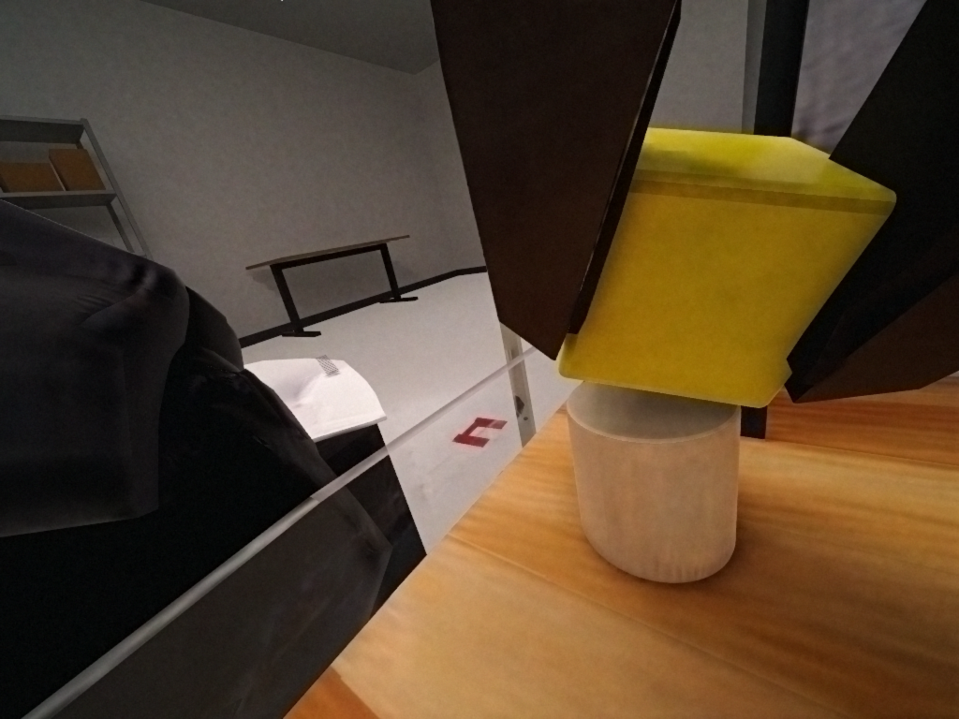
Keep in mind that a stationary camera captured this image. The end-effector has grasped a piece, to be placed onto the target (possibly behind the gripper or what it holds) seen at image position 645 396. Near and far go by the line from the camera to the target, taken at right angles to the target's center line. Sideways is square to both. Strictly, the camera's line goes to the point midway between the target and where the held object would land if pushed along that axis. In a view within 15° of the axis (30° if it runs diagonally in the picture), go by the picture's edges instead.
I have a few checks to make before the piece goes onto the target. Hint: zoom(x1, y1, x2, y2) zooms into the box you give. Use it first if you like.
zoom(430, 100, 840, 510)
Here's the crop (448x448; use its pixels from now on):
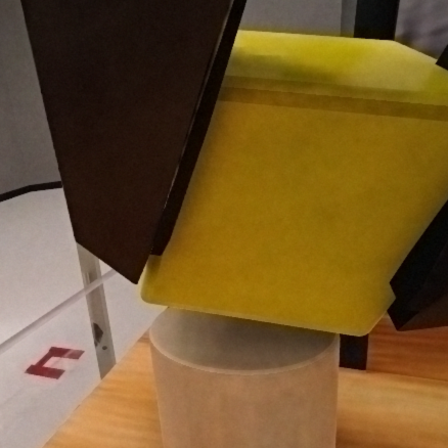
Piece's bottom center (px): (233, 257)
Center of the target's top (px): (235, 323)
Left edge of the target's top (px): (148, 324)
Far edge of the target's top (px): (233, 290)
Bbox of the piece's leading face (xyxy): [138, 200, 367, 343]
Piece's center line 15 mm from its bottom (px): (269, 169)
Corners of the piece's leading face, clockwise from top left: (144, 200), (304, 220), (367, 343), (138, 306)
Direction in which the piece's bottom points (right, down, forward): [-0.03, 0.75, 0.66]
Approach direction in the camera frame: [0.20, 0.93, 0.32]
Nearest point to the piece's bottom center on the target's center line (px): (231, 258)
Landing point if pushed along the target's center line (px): (236, 322)
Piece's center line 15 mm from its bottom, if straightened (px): (228, 161)

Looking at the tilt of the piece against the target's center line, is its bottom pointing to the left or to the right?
Left

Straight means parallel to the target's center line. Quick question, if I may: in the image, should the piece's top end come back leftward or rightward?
It should come back 20° leftward.

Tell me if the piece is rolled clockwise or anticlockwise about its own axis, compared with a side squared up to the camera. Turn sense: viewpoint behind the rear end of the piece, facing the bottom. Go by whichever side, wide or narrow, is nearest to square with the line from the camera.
Anticlockwise

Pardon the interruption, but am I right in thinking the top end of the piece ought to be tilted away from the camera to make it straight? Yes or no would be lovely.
Yes

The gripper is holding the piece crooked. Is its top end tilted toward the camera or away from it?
toward
